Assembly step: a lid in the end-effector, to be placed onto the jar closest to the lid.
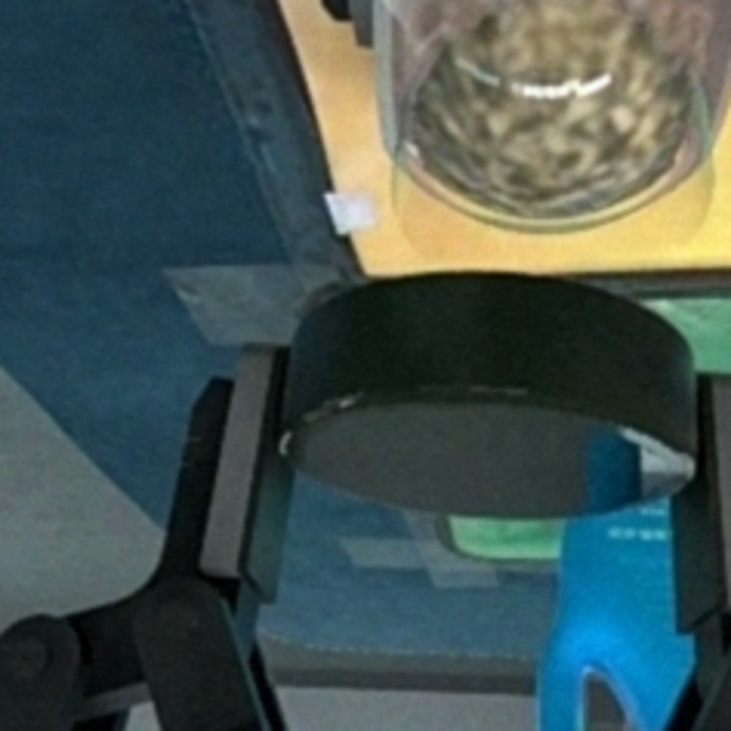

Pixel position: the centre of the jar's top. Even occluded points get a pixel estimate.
(549, 162)
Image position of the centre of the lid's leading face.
(489, 367)
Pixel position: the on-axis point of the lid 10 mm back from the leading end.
(486, 424)
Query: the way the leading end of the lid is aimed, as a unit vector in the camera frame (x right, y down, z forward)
[0.07, -0.93, 0.35]
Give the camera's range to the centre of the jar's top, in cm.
17.4 cm
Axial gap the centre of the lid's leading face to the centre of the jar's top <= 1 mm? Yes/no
no
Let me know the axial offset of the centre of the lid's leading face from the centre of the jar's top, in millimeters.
49
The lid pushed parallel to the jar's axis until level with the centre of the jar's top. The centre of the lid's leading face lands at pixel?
(500, 159)
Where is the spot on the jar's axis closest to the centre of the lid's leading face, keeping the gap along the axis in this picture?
(546, 371)
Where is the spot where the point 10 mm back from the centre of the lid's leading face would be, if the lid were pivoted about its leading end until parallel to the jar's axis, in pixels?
(487, 419)
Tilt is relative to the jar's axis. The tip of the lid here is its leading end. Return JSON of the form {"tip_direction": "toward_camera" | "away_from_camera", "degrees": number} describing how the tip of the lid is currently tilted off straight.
{"tip_direction": "toward_camera", "degrees": 11}
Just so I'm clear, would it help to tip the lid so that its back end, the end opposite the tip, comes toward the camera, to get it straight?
Yes
